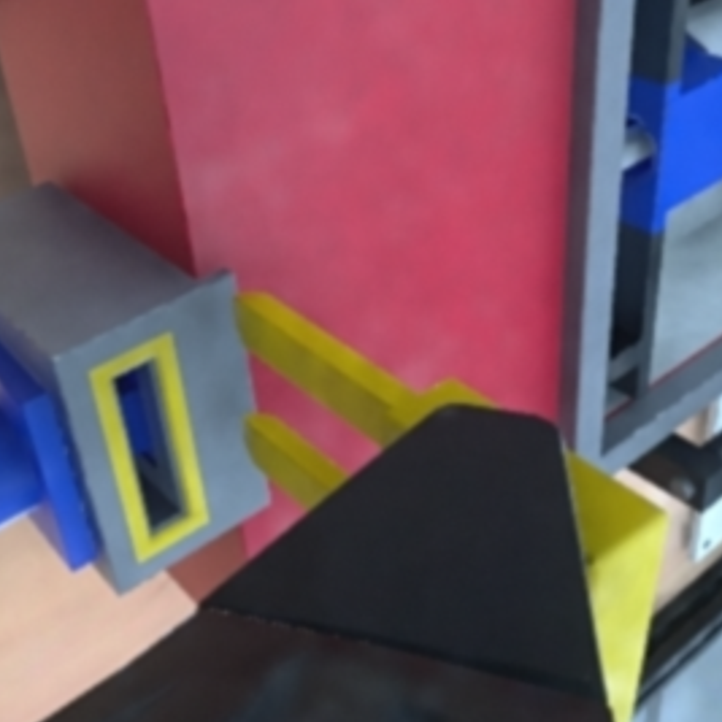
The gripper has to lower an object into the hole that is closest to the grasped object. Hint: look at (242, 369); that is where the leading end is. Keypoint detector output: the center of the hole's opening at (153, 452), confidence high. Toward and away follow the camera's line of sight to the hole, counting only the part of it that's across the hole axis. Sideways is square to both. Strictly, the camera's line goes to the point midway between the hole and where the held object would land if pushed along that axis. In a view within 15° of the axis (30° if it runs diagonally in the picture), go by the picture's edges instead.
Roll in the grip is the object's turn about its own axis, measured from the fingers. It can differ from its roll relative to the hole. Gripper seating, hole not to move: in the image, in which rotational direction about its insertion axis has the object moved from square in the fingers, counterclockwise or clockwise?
Clockwise
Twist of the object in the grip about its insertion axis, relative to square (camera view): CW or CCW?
CW
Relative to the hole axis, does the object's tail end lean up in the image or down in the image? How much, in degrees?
Down, 0.3 deg
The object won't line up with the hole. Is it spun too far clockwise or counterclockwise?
It's spun 4.3° too far clockwise.
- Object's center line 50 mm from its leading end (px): (527, 586)
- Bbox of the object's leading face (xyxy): [228, 287, 255, 445]
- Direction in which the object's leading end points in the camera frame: [-0.60, -0.39, 0.70]
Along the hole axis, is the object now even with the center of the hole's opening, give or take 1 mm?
No
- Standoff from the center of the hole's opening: 3.4 mm
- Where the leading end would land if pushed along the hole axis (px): (228, 358)
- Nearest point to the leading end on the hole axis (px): (167, 465)
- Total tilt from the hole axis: 0.3 deg
